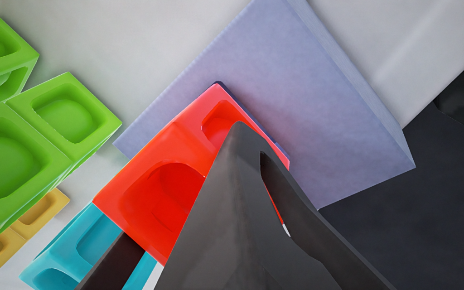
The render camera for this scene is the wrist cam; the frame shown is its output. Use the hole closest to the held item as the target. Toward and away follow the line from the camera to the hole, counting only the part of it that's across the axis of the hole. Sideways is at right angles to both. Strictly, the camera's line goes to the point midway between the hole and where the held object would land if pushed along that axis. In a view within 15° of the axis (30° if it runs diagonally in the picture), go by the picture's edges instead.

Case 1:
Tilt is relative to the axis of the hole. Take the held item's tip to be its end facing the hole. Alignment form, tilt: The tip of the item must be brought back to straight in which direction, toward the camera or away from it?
The tip must be brought back 8° toward the camera.
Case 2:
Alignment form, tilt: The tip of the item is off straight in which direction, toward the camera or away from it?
The tip is off straight by 8° away from the camera.
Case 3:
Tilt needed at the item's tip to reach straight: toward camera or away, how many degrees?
Toward, 8°
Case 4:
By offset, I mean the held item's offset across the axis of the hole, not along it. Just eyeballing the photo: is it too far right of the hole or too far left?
It's too far right.
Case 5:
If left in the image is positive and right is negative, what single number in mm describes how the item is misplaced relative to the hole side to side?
-0.7 mm
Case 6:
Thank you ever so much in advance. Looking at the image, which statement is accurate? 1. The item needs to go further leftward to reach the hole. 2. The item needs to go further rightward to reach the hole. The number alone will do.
1
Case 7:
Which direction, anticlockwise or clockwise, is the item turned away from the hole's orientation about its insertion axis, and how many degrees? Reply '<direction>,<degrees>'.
anticlockwise,2
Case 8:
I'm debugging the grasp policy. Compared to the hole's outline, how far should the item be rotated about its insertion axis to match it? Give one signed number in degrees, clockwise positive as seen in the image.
2°
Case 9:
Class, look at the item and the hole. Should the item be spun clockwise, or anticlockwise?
clockwise
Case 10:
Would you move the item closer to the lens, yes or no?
No
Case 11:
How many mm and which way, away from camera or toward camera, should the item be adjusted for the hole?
2.3 mm away from the camera.
